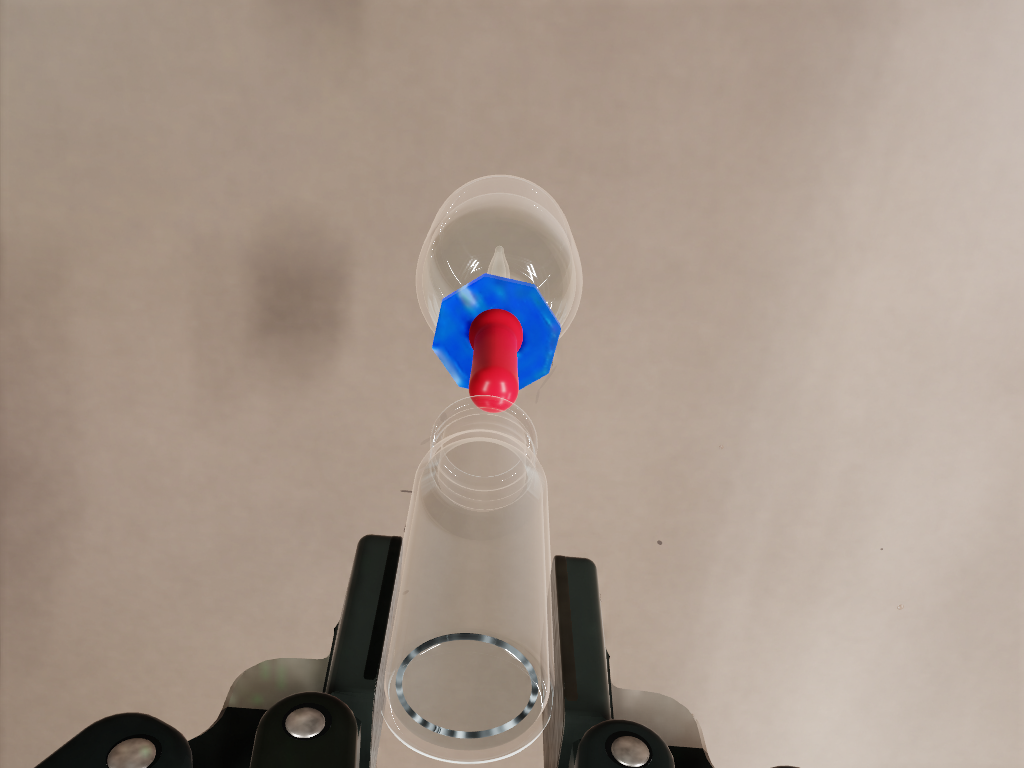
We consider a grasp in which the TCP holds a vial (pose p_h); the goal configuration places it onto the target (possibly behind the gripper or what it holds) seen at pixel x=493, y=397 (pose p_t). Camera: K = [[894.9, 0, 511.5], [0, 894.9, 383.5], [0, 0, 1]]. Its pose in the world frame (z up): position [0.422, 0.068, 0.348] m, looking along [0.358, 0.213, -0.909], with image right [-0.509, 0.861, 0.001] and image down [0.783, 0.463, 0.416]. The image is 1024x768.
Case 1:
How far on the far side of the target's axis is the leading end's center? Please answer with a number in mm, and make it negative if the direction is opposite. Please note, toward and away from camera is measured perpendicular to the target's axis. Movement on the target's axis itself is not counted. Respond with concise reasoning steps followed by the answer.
Leading end at (484, 439), target at (493, 397)
Gap along the axis ≈ 27.9 mm
Pushed straight on, it lands at (487, 386)
Its miss has a component of 10.6 px closer to the camera
Scale that way ≈ 3.66 px/mm
Offset = 10.6 / 3.66 = 2.9 mm
Answer: -2.9
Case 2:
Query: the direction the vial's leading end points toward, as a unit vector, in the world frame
[-0.06, -0.02, -1.00]
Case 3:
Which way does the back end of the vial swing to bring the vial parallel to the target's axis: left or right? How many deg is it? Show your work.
Leading end at (484, 439)
50 mm back along its center line: (473, 594)
If it were straight, that would be at (475, 581)
The difference has a component of 1.9 px left
At about 5.94 px/mm, that's 1.9 / 5.94 = 0.3 mm
Its back end leans asin(0.3 / 50) = 0° that way
Answer: 0°
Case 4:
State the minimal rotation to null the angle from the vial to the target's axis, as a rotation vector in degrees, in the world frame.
[1, -3, 0]
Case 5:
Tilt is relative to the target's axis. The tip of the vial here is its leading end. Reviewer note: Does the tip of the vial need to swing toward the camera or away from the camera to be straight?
The tip needs to swing 3° away from the camera.
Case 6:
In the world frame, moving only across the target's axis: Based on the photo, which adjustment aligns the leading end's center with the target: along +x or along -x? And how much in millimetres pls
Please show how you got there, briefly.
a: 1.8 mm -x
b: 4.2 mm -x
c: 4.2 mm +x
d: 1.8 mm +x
Move right ≈ 1.6 mm, along [-0.46, 0.89, 0.00]
Move farther from the camera ≈ 2.9 mm, along [0.89, 0.46, 0.00]
x: 1.6 × -0.46 + 2.9 × 0.89 = 1.8 mm
Answer: d
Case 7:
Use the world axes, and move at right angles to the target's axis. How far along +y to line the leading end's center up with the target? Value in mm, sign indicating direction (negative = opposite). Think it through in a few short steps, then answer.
Move right ≈ 1.6 mm, along [-0.46, 0.89, 0.00]
Move farther from the camera ≈ 2.9 mm, along [0.89, 0.46, 0.00]
y: 1.6 × 0.89 + 2.9 × 0.46 = 2.8 mm
Answer: +2.8
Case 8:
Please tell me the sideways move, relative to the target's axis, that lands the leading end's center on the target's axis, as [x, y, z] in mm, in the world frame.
[1.8, 2.8, 0.0]
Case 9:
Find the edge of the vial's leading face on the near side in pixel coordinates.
(486, 393)
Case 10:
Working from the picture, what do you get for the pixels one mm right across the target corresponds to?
4.0
